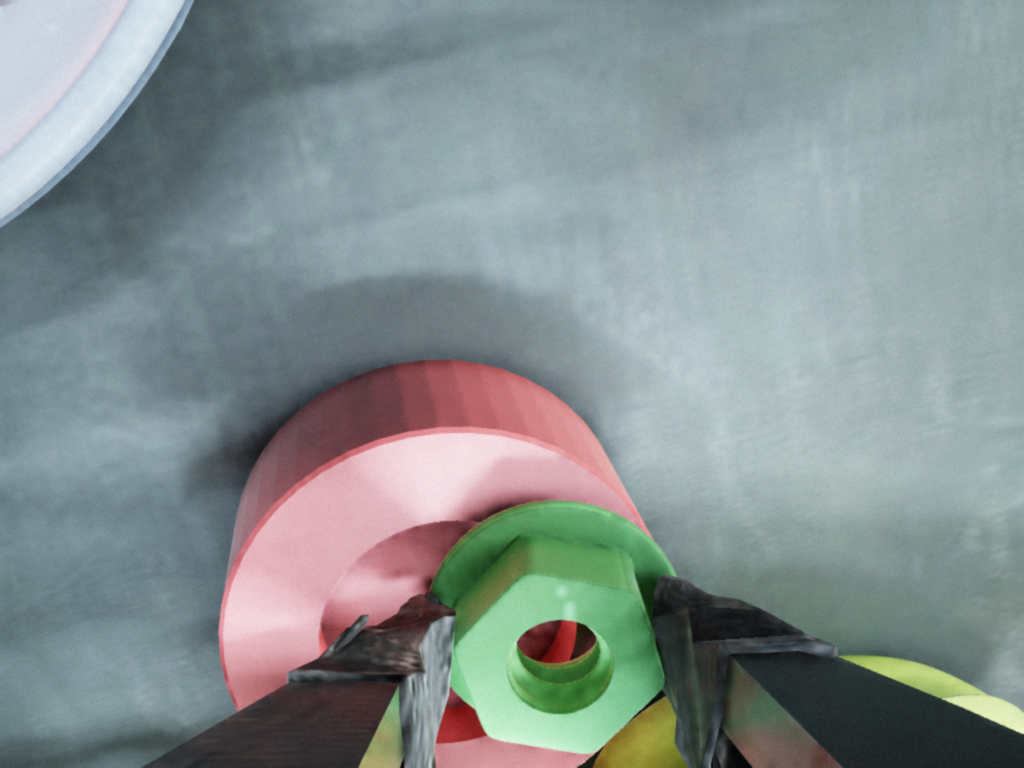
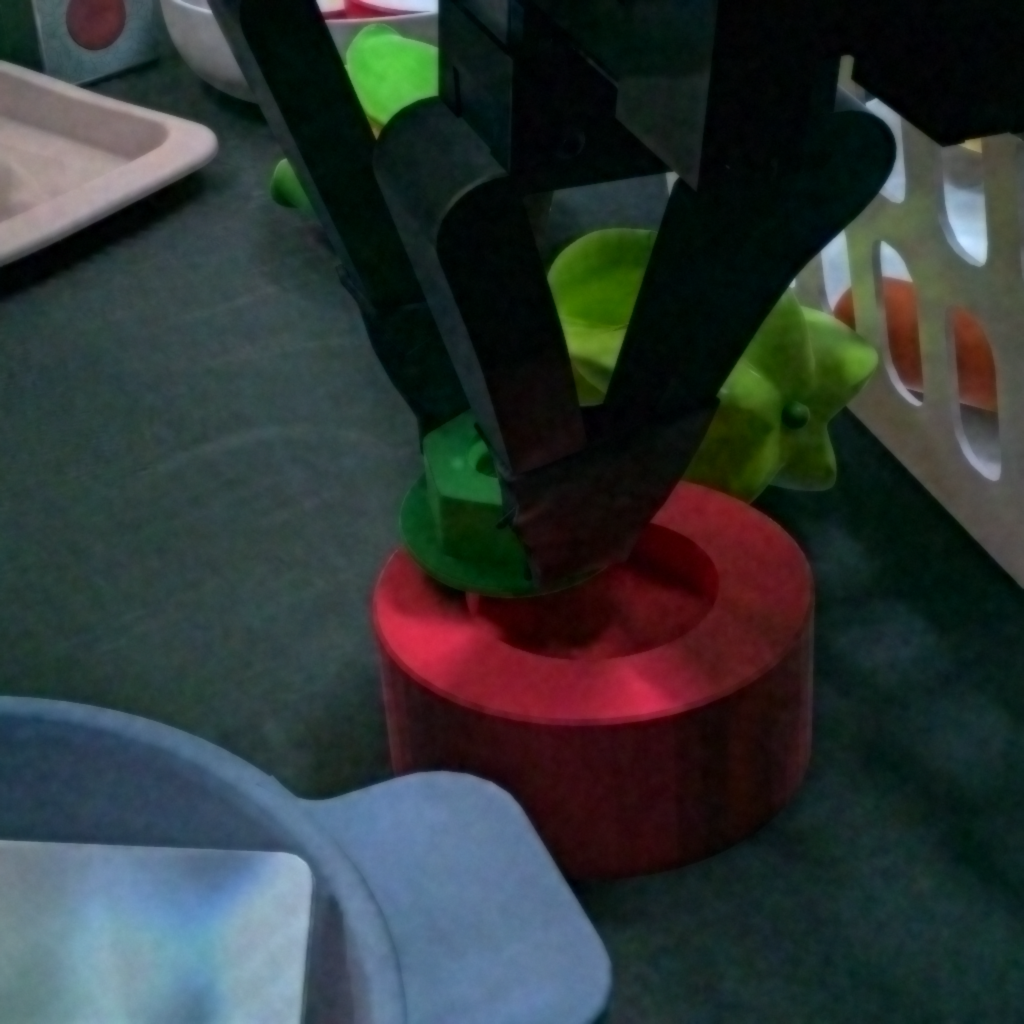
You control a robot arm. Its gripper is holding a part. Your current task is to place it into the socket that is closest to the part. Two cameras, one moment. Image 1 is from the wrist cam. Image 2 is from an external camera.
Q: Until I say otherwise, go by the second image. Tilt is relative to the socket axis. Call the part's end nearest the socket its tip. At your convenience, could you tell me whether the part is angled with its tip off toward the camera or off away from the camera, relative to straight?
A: Away
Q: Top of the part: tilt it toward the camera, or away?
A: Away
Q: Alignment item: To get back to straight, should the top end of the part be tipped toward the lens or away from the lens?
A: The top end should be tipped 8° away from the lens.
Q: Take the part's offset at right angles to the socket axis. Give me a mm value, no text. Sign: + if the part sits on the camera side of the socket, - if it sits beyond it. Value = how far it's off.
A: -10.8
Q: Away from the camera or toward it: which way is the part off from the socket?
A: away
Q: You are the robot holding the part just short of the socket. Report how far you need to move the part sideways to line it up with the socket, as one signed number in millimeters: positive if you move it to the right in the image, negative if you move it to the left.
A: +9.9 mm
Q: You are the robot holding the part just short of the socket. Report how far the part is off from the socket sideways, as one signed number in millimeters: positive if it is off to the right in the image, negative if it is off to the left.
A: -9.9 mm
